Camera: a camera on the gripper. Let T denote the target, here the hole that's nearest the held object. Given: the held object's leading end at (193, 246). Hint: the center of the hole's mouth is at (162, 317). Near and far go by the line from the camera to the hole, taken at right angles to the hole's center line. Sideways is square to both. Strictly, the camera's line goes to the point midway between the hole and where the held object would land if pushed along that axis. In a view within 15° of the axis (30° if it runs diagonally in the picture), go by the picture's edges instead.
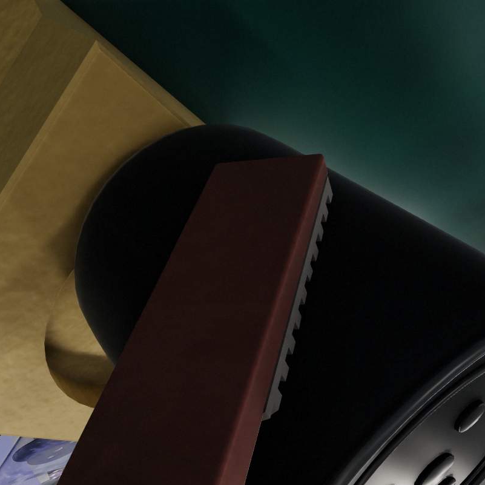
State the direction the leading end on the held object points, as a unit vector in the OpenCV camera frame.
[-0.55, -0.54, 0.64]

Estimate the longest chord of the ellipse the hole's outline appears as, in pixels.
239 px

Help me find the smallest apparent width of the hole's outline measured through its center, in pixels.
165 px

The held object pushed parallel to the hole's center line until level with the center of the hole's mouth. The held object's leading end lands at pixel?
(184, 239)

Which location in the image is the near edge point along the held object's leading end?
(117, 163)

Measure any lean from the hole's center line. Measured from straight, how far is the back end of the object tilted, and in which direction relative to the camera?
2.1°, toward the camera

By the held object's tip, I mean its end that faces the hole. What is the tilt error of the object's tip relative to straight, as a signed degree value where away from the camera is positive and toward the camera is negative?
+2.1°

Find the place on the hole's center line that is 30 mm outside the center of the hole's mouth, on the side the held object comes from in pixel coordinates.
(219, 376)

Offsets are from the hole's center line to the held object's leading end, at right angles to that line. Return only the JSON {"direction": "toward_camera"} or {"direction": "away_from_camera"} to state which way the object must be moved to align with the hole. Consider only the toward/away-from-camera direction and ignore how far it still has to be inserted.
{"direction": "away_from_camera"}

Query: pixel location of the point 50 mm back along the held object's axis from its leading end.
(308, 355)

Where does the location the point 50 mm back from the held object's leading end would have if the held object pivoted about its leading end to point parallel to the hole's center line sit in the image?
(320, 349)

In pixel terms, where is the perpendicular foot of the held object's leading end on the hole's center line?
(170, 325)

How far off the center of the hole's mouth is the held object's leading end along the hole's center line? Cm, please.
0.47 cm

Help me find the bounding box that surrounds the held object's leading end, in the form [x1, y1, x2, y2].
[72, 122, 290, 345]

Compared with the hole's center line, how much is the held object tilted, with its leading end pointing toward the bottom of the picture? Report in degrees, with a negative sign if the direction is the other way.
-3.1

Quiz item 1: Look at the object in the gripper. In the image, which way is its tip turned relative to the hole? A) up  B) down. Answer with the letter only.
A
